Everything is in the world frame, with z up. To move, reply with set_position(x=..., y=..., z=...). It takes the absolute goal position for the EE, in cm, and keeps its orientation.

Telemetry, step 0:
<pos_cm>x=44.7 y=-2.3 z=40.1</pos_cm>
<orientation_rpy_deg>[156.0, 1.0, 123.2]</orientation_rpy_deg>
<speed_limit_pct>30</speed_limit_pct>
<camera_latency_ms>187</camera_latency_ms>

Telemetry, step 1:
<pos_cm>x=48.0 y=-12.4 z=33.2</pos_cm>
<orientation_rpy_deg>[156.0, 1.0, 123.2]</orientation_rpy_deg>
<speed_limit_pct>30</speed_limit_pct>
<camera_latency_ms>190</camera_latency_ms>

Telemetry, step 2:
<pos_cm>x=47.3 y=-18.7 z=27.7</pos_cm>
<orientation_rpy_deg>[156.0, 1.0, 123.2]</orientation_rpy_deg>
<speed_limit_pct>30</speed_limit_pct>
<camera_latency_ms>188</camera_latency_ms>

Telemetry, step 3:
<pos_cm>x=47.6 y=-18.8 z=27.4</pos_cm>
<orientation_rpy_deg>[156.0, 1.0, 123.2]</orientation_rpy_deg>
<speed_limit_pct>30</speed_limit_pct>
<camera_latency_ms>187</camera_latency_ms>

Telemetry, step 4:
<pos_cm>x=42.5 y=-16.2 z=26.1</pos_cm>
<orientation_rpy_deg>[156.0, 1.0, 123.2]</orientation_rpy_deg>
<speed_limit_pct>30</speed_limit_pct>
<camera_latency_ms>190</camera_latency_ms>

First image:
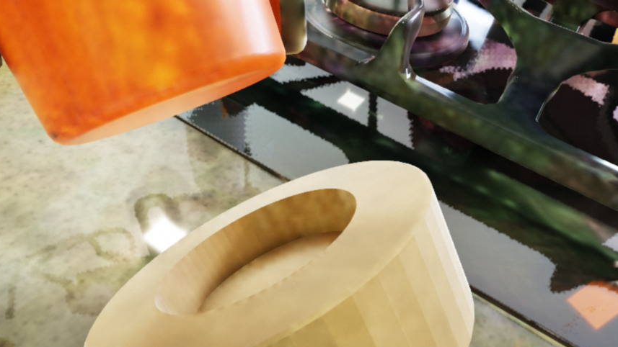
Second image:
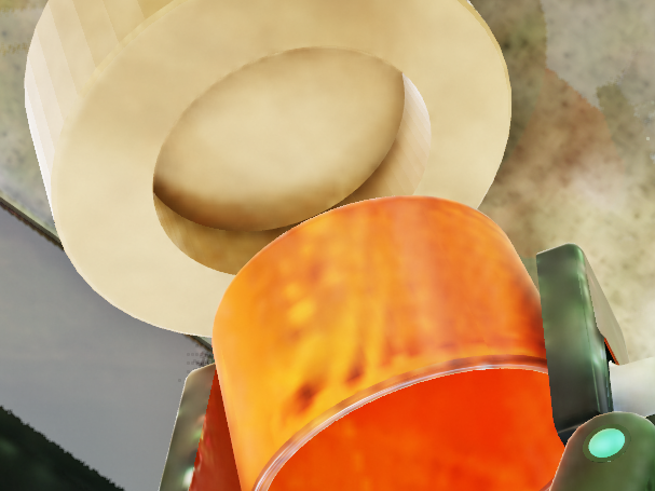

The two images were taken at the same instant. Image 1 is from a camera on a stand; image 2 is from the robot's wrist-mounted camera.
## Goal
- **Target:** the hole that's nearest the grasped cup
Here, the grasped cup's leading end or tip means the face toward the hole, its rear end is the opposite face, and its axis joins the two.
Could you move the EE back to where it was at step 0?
set_position(x=44.7, y=-2.3, z=40.1)
